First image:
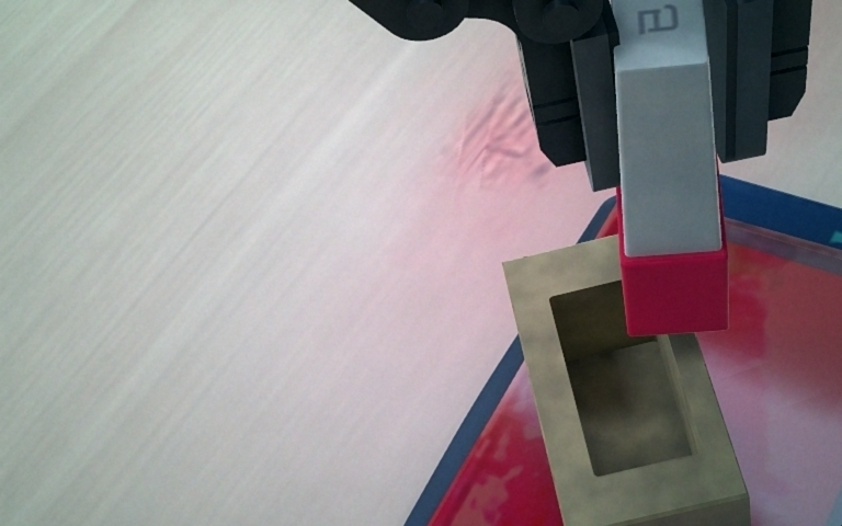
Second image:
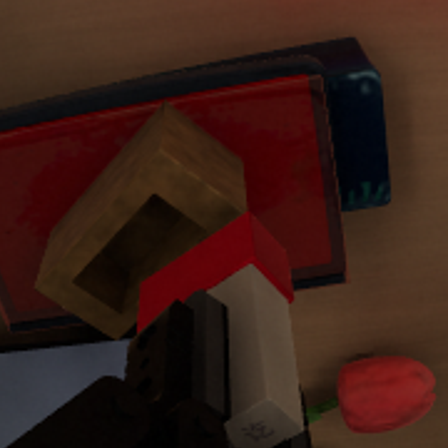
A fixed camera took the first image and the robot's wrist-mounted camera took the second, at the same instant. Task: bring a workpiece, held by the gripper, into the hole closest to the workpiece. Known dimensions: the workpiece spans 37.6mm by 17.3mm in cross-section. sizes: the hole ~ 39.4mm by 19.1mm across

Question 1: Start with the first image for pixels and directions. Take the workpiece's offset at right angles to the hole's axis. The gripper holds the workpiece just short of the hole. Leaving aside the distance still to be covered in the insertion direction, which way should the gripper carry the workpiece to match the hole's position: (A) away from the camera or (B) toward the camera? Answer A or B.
B
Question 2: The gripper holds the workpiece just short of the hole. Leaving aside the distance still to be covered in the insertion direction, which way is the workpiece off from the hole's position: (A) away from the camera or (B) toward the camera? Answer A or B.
A
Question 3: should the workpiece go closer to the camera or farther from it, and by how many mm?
closer to the camera, 18.2 mm
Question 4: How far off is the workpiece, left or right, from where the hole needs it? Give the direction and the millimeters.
11.5 mm right
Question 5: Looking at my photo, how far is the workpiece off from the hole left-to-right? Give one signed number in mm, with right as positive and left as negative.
+11.5 mm
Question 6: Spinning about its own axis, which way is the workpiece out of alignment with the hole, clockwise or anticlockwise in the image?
It's out clockwise.
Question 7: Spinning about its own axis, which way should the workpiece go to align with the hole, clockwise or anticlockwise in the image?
It should go anticlockwise.
